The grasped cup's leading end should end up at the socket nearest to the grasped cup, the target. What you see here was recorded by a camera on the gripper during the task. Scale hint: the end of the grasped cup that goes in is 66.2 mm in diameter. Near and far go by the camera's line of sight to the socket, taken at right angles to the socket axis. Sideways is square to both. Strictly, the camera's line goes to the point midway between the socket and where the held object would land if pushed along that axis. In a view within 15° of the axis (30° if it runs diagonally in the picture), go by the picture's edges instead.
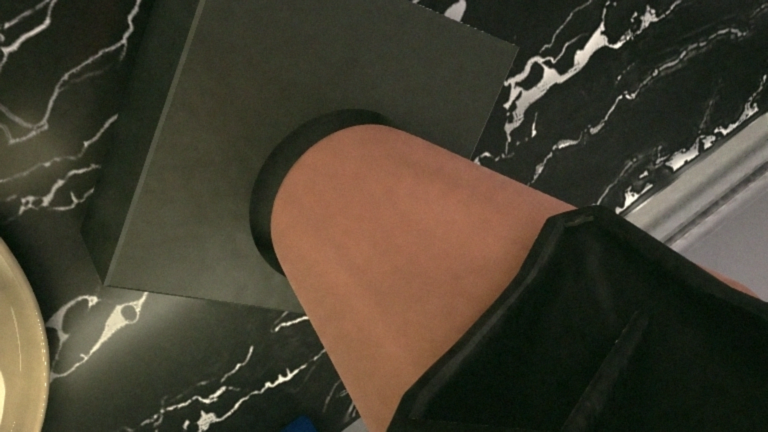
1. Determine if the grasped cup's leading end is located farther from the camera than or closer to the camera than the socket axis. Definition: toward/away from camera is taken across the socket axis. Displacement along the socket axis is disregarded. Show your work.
Leading end at [356, 210], socket at [340, 200]
Gap along the axis ≈ 20.2 mm
Pushed straight in, it lands at [330, 187]
Its miss has a component of 16.2 px closer to the camera
Scale that way ≈ 2.36 px/mm
Offset = 16.2 / 2.36 = 6.9 mm
Final answer: Closer
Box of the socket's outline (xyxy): [249, 108, 423, 284]
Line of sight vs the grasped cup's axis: 37 deg
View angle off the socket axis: 35 deg
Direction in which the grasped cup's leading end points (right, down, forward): [-0.46, -0.42, 0.78]
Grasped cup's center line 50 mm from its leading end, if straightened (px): [434, 282]
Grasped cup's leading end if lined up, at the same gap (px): [366, 224]
